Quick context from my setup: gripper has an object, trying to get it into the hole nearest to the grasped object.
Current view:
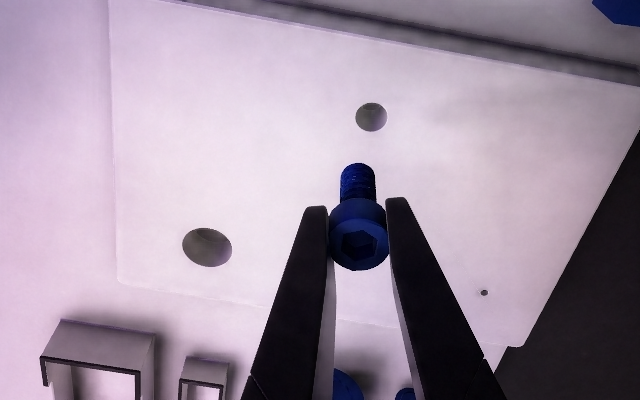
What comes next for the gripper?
Swing the object's back end 4° away from the viewer, pivoting on its leading end. Move the object 4 mm to the right and 3 mm away from the viewer. Then push it straight in.

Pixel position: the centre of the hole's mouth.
(371, 117)

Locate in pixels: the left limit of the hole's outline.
(355, 117)

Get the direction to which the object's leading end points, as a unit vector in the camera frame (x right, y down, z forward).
[0.05, -0.51, 0.86]

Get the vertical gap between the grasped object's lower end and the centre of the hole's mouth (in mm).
36

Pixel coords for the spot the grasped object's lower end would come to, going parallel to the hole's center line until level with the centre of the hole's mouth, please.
(357, 109)

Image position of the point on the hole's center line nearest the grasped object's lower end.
(374, 185)
